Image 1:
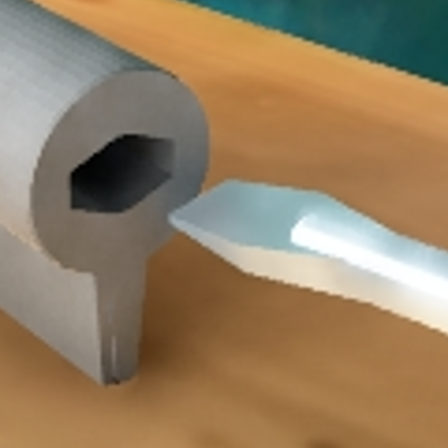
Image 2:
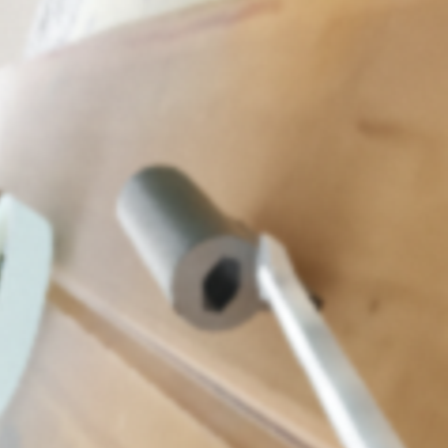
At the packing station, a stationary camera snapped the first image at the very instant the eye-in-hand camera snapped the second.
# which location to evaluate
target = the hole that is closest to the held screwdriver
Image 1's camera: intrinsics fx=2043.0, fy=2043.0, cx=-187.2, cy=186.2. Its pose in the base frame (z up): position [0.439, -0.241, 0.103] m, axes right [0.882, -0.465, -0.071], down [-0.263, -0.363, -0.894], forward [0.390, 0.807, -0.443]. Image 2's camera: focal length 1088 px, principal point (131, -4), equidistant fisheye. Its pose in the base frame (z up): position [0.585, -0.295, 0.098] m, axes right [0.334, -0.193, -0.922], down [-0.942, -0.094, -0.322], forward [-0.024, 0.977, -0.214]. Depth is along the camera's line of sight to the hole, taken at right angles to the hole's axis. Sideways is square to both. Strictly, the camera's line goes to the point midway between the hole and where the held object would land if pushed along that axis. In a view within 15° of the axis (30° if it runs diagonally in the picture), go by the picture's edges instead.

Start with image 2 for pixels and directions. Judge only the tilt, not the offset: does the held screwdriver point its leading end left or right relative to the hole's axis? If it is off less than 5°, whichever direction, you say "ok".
right
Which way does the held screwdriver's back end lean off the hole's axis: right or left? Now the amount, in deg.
left, 8.7°
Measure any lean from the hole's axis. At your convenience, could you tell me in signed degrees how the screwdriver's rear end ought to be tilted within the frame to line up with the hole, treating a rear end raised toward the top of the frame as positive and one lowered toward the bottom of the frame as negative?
-2.9°
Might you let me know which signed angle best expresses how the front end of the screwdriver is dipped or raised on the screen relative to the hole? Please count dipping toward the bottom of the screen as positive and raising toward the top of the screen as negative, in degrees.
+2.9°
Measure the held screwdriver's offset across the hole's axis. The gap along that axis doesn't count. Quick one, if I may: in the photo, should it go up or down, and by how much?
Down, 6 mm
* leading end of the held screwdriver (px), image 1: (199, 201)
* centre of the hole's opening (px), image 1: (122, 174)
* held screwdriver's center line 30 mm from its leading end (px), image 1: (431, 286)
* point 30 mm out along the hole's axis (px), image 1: (351, 313)
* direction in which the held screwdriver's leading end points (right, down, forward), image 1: [-0.44, -0.22, 0.87]
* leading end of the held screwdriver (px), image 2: (261, 252)
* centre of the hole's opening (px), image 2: (221, 285)
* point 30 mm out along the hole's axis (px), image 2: (270, 346)
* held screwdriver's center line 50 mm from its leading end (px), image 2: (314, 344)
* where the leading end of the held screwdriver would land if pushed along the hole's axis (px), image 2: (260, 251)
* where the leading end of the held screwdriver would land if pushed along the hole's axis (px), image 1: (197, 200)
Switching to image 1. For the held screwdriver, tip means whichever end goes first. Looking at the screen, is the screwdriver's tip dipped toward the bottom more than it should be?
Yes
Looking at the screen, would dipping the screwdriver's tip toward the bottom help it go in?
No
